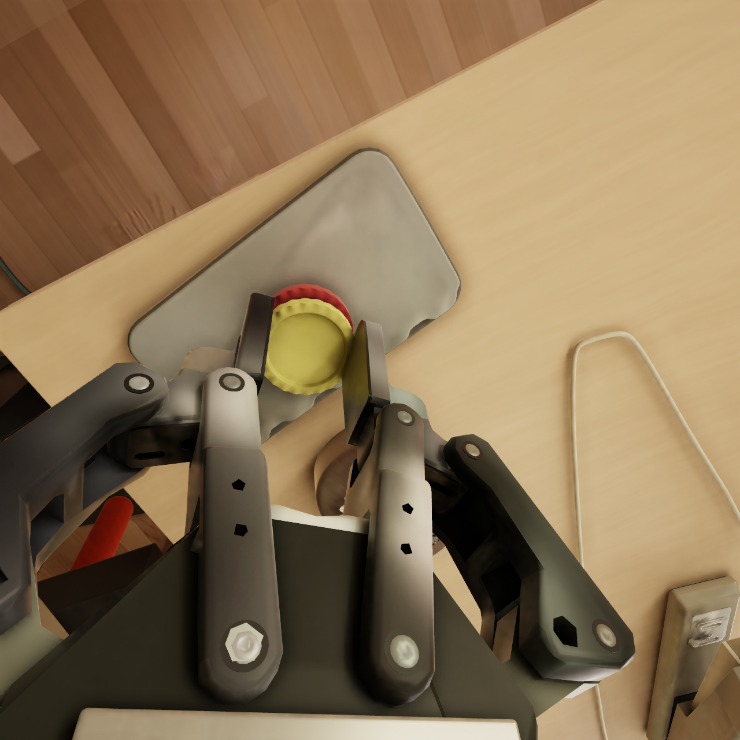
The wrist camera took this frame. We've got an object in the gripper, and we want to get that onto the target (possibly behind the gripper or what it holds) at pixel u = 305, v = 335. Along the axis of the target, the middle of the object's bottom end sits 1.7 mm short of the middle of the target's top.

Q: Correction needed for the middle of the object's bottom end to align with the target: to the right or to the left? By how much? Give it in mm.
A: 0.3 mm right
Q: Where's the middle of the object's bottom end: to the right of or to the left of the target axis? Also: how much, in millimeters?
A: 0.3 mm left
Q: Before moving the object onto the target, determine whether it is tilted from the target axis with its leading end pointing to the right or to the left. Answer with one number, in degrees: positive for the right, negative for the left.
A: -1
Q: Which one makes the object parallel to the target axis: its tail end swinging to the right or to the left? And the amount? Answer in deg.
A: 1° left
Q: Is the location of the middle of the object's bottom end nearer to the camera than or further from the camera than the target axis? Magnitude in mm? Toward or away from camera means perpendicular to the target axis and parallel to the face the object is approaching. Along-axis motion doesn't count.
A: 2.4 mm further
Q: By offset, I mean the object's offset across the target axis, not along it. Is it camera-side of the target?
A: No.
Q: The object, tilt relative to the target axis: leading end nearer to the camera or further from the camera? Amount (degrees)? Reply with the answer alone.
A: 2° nearer
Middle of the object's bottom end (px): [305, 344]
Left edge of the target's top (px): [256, 340]
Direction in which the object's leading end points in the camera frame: [-0.17, -0.42, 0.89]
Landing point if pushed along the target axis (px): [305, 342]
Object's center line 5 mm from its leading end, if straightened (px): [306, 349]
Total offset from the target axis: 2.5 mm
